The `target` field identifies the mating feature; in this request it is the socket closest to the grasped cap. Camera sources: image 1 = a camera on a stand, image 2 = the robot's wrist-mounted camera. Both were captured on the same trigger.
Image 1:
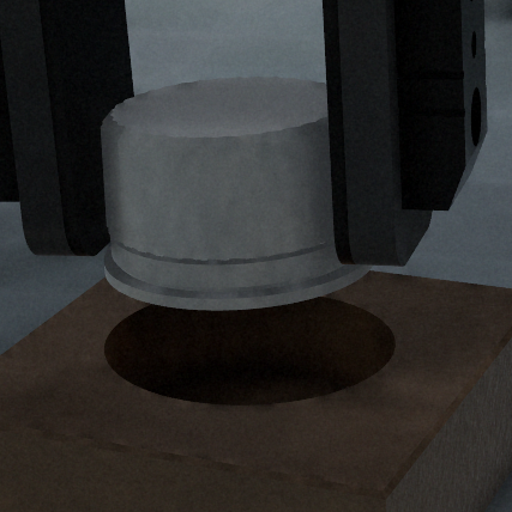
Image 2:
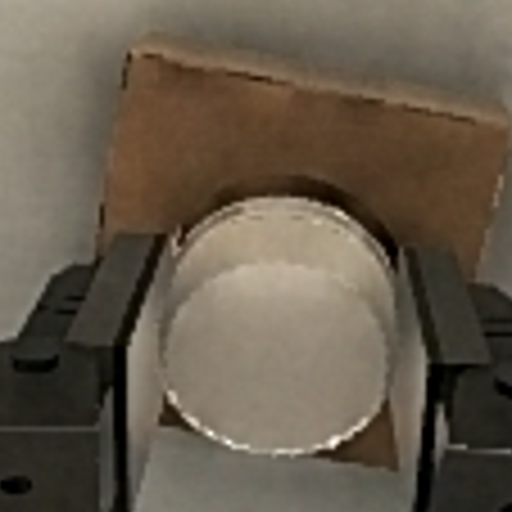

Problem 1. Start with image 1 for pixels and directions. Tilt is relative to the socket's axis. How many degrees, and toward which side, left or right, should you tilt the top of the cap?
2.0 degrees, right
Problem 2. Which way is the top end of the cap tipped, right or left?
It's tipped left.
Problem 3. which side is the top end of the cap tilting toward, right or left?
left
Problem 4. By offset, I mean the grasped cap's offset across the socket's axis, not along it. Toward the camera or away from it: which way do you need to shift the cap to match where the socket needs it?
Away
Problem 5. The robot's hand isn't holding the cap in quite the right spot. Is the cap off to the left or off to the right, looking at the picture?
It's off to the left.
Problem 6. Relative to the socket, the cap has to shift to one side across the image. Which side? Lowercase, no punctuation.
right
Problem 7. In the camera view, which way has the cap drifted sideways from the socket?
To the left
